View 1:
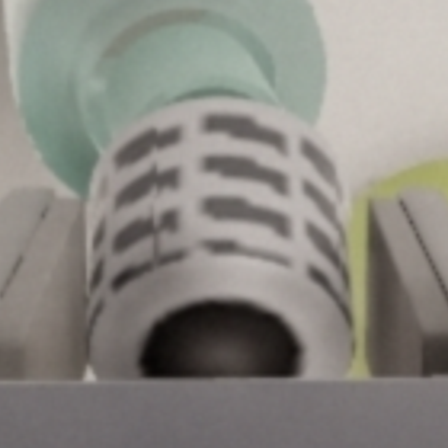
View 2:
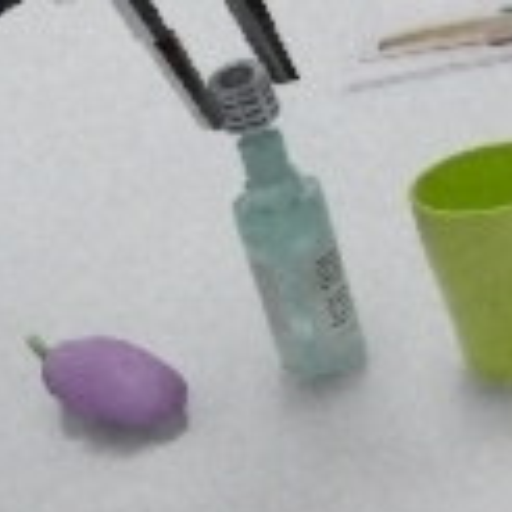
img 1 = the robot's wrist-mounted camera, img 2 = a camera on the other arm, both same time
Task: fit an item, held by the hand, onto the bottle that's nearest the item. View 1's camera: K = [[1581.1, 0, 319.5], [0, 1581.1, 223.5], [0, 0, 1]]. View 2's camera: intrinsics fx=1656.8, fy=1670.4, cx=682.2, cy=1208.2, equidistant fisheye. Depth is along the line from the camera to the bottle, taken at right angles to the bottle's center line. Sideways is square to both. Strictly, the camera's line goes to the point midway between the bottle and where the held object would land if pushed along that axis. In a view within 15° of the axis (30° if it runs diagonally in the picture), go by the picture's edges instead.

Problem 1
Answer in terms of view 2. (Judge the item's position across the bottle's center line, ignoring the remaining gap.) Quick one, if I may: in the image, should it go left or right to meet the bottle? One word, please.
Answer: right
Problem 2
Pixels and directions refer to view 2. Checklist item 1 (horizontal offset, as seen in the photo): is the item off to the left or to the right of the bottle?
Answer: Left
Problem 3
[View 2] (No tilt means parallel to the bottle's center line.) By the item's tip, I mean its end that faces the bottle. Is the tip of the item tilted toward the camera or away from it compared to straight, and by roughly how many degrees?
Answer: Away from the camera, 19°
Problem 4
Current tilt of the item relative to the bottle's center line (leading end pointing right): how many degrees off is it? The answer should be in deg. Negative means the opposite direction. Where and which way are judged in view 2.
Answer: 3
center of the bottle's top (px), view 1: (211, 160)
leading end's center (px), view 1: (220, 203)
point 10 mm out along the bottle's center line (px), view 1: (225, 193)
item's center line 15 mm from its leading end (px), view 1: (221, 299)
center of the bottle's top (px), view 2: (258, 137)
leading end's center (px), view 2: (250, 114)
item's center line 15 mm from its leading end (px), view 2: (241, 90)
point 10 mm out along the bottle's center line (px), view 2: (252, 117)
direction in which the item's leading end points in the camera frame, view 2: [0.05, 0.18, 0.98]
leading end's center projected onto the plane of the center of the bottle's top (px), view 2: (257, 138)
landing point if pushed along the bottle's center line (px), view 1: (203, 163)
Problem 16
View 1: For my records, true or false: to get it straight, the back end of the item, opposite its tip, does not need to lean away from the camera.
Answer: True
